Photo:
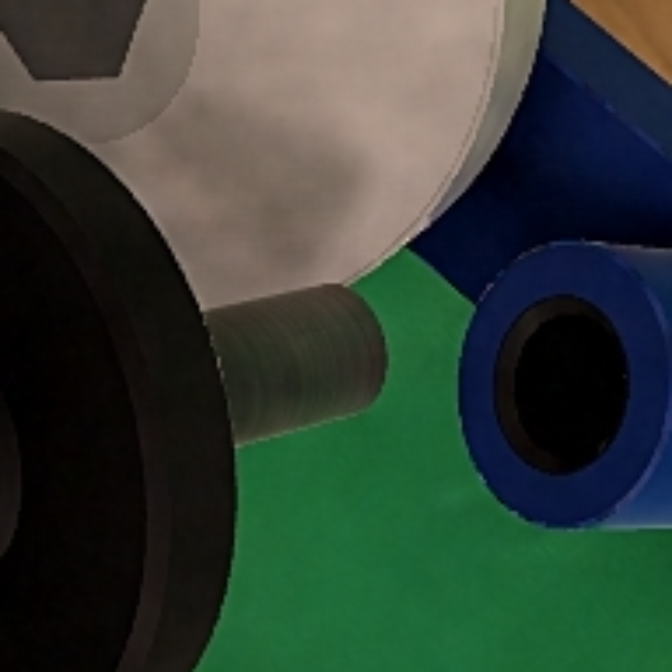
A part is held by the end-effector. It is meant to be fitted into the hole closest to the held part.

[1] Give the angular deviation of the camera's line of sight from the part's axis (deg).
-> 45°

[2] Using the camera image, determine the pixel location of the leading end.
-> (346, 347)

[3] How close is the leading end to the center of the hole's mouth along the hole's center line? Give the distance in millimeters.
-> 7.6 mm

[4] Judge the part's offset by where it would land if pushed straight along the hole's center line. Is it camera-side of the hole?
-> No.

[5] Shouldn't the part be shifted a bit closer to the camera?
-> Yes

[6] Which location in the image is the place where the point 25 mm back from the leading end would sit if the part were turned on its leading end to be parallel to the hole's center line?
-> (14, 339)

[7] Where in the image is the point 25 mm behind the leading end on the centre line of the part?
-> (23, 427)

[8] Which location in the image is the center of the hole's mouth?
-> (560, 383)

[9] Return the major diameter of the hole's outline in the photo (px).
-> 149 px

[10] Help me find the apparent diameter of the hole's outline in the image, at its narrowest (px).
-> 113 px

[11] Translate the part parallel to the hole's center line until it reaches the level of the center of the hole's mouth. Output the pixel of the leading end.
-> (434, 349)

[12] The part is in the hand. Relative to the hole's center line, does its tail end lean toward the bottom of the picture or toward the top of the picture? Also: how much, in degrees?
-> Down, 11°

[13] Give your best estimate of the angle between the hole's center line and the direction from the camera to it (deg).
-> 40°

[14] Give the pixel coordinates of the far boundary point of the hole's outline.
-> (503, 382)

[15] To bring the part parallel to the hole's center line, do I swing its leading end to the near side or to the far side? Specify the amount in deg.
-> Near side, 1°

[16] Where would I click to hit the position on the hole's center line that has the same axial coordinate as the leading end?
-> (472, 382)

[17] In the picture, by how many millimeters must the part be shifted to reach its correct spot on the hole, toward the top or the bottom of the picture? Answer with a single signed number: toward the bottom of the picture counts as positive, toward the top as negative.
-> +1.9 mm

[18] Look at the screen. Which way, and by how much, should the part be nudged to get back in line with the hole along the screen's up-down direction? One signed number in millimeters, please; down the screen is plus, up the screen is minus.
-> +1.9 mm

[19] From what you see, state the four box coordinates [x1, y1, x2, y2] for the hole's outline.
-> [504, 309, 618, 458]

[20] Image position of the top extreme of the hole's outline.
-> (561, 308)
